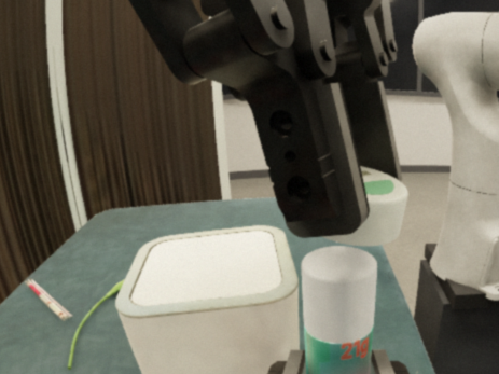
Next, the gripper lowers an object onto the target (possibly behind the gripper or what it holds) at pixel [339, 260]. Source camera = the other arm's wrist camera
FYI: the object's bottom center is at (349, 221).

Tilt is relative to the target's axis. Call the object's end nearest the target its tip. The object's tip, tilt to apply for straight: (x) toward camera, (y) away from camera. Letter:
x

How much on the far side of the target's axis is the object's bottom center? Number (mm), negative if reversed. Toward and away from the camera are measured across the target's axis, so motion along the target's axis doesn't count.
2.7

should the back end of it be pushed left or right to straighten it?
left

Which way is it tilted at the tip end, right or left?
left

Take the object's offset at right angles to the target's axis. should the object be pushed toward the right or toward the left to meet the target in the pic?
toward the left

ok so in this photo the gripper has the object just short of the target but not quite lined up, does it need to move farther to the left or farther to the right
farther to the left

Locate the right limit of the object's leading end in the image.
(399, 229)

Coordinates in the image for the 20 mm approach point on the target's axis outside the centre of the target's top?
(339, 201)

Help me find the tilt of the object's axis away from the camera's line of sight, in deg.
65.5 degrees

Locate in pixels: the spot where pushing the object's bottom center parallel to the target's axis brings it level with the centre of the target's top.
(349, 257)

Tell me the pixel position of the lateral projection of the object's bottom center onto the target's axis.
(339, 224)
